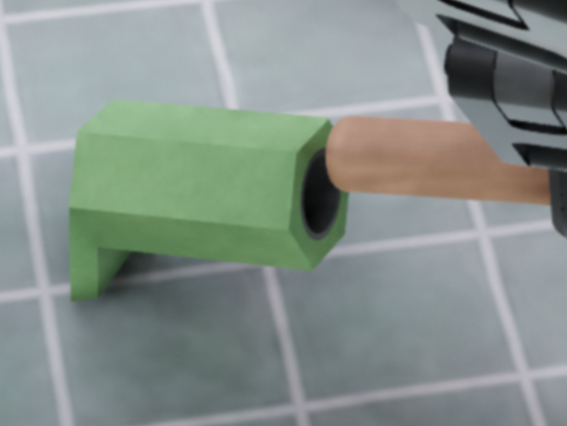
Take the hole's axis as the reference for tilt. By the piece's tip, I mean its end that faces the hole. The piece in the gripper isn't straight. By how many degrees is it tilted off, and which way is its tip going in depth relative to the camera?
5.2°, tip toward the camera
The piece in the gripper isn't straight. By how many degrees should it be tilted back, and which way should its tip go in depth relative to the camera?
5.2°, tip away from the camera
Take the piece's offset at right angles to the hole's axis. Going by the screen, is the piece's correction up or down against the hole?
The correction is down on the screen.
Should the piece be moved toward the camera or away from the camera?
away from the camera
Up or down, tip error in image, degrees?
Down 1.6°
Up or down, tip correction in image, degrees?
Up 1.6°
